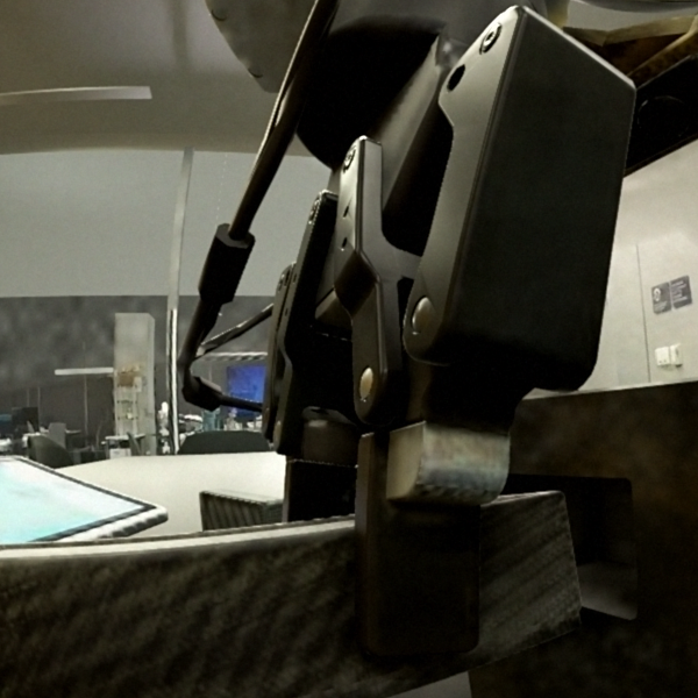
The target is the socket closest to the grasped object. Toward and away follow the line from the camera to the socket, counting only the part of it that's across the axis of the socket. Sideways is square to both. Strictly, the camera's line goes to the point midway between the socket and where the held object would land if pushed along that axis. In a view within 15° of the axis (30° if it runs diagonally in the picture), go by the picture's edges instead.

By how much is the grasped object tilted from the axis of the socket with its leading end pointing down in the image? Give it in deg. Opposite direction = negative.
-1.2

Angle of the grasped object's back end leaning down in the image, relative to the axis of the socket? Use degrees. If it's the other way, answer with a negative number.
1.2

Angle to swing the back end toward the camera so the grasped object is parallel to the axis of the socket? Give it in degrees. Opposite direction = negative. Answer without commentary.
-3.1

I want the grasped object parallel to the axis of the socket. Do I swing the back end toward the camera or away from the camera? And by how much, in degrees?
Away, 3.1°

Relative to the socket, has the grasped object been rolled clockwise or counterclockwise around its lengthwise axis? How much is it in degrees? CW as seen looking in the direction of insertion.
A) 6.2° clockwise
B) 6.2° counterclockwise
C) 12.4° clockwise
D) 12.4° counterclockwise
B

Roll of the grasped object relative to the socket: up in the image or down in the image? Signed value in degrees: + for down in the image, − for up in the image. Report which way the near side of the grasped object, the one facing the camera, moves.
-6.2

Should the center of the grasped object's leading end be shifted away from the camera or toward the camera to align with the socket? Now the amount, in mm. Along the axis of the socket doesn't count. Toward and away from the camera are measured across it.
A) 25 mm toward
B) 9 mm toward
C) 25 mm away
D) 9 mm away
B

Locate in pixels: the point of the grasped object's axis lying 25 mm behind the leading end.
(427,575)

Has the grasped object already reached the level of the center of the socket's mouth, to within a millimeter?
No

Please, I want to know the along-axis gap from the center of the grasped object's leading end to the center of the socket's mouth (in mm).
9 mm

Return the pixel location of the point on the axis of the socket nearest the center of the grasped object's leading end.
(531,546)

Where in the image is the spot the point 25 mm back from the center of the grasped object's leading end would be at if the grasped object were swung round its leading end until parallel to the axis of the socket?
(424,573)

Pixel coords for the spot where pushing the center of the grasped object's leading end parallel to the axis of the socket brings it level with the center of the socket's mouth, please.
(541,547)
